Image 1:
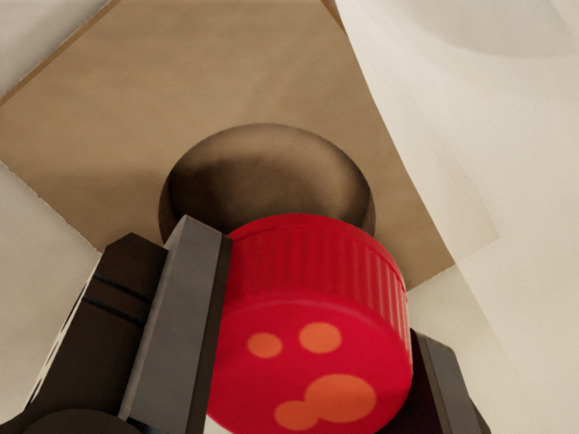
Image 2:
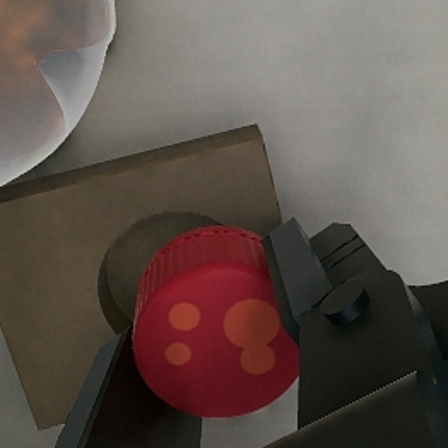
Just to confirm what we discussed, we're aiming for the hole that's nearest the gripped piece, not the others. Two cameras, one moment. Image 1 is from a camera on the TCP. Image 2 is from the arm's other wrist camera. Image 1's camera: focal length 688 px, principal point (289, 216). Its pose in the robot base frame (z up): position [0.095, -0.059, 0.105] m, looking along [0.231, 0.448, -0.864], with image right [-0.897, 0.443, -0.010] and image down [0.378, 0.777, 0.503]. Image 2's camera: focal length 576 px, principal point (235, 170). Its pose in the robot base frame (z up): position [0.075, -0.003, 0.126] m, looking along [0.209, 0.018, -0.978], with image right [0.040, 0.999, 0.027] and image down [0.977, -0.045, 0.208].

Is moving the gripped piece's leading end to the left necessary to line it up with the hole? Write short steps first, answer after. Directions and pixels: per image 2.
Leading end at (218, 298), hole at (178, 288)
Gap along the axis ≈ 9.6 mm
Pushed straight in, it lands at (218, 278)
Its miss has a component of 38.8 px to the right
Scale that way ≈ 4.96 px/mm
Offset = 38.8 / 4.96 = 7.8 mm
Answer: yes

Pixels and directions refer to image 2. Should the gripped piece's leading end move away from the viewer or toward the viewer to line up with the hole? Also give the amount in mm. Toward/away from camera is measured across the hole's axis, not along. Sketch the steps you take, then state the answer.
Image 2: leading end at (218, 298), hole at (178, 288)
Image 1: leading end at (301, 298), hole at (267, 224)
Let g be the gap along the axis, d the offset away from image 2's camera, and s the offset to the right in image 2
s ≈ 7.8 mm
In image 2 it looks 0.7 mm out along the axis: 0.4 g + 0.91 d - 0.07 s = 0.7
In image 1 it looks 5.6 mm across the axis (right is positive): -0.92 d + 0.39 s = 5.6
Solving: g = 9.4 mm, d = -2.8 mm
Answer: 2.8 mm away

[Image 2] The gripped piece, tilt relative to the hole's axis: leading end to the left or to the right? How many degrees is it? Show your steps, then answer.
Leading end at (218, 298)
10 mm back along its center line: (220, 328)
If it were straight, that would be at (217, 324)
The difference has a component of 2.9 px to the right
At about 5.93 px/mm, that's 2.9 / 5.93 = 0.5 mm
Its tail end leans asin(0.5 / 10) = 3° that way, so its leading end points to the left
Answer: 3° left
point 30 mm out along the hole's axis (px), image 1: (256, 361)
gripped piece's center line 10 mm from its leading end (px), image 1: (297, 348)
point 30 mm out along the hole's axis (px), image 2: (164, 369)
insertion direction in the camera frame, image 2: [-0.03, -0.21, 0.98]
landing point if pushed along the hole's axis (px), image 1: (301, 260)

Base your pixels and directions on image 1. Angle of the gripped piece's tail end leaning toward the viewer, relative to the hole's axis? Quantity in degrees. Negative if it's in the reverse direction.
-4

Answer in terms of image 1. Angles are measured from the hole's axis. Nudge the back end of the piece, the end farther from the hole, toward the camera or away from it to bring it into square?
Toward the camera

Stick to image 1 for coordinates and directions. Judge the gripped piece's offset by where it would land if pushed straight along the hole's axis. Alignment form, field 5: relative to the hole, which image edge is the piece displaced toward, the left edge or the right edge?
Right edge
